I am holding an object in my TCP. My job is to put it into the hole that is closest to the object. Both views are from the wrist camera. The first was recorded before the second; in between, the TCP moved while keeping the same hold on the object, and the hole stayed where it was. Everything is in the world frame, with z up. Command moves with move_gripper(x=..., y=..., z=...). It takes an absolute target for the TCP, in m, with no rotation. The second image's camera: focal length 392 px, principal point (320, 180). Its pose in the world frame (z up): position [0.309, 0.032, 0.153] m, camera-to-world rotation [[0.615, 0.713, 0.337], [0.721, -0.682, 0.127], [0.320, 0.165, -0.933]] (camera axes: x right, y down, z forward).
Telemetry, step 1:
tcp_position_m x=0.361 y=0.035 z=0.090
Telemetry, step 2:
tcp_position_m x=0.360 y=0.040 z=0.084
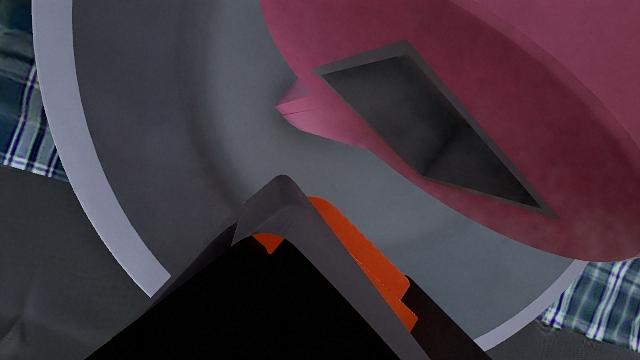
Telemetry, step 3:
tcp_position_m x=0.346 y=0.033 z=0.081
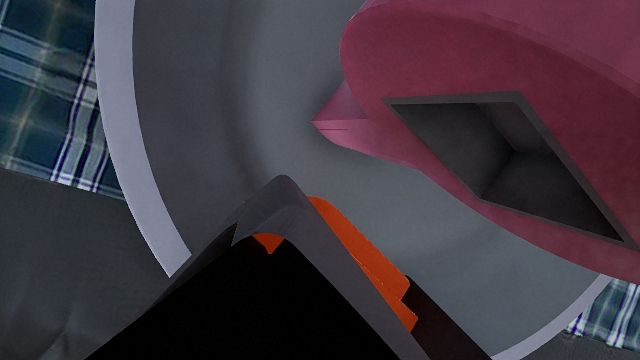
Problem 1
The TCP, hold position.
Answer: move_gripper(x=0.346, y=0.033, z=0.081)
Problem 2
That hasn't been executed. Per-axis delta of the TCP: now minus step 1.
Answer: x=-0.015 y=-0.002 z=-0.009
